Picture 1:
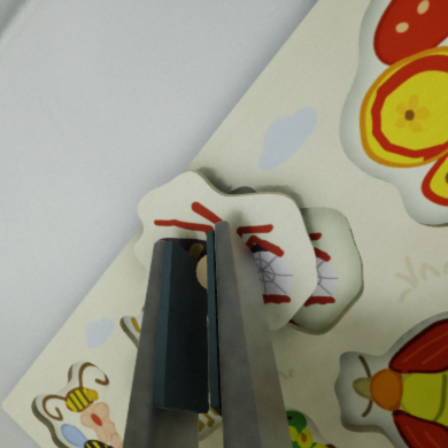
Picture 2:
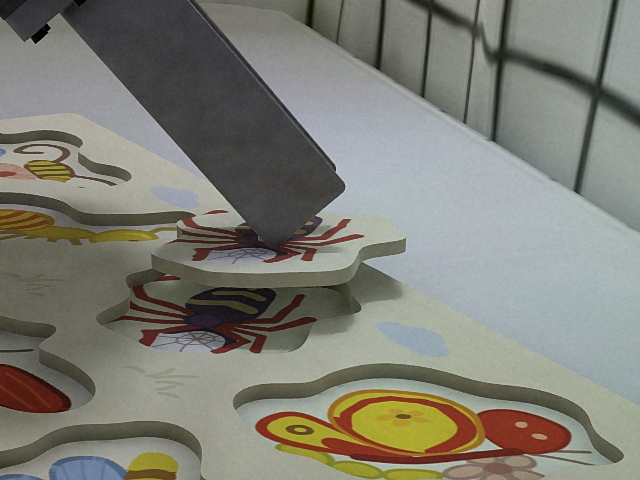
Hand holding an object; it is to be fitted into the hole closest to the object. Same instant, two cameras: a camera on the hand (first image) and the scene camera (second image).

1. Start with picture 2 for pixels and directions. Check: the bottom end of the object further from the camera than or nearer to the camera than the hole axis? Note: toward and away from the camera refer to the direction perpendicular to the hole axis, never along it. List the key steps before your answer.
Picture 2: leading end at [273, 249], hole at [226, 302]
Picture 1: leading end at [215, 258], hole at [263, 269]
Let g be the gap along the axis, d the offset away from picture 2's camera, and s the offset to the right in picture 2
s ≈ 10.8 mm
In picture 2 it looks 13.1 mm out along the axis: 0.94 g + 0.35 d - 0.01 s = 13.1
In picture 1 it looks -16.7 mm across the axis (right is positive): -0.92 d - 0.4 s = -16.7
Solving: g = 9.0 mm, d = 13.5 mm
So: Further

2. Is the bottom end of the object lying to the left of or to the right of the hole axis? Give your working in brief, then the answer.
Leading end at [273, 249], hole at [226, 302]
Gap along the axis ≈ 8.9 mm
Pushed straight in, it lands at [272, 284]
Its miss has a component of 45.2 px to the right
Scale that way ≈ 4.19 px/mm
Offset = 45.2 / 4.19 = 10.8 mm
So: Right

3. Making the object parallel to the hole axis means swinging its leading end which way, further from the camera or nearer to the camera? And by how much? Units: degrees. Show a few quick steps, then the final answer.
Leading end at [273, 249]
10 mm back along its center line: [273, 209]
If it were straight, that would be at [275, 210]
The difference has a component of 0.7 px further from the camera
At about 1.22 px/mm, that's 0.7 / 1.22 = 0.6 mm
Its tail end leans asin(0.6 / 10) = 3° that way, so its leading end points nearer to the camera
So: 3° further

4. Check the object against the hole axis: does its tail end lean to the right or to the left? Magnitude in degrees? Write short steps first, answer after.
Leading end at [273, 249]
10 mm back along its center line: [273, 209]
If it were straight, that would be at [275, 210]
The difference has a component of 2.0 px to the left
At about 4.17 px/mm, that's 2.0 / 4.17 = 0.5 mm
Its tail end leans asin(0.5 / 10) = 3° that way, so its leading end points to the right
So: 3° left
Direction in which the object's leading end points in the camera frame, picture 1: [0.35, -0.31, 0.89]
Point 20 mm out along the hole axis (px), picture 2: [228, 221]
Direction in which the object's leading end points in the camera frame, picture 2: [0.00, 0.97, 0.26]
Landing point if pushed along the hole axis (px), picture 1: [220, 250]

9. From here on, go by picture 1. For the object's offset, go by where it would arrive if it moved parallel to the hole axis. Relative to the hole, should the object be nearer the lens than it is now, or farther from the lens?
Farther

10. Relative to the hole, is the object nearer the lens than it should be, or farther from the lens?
Nearer
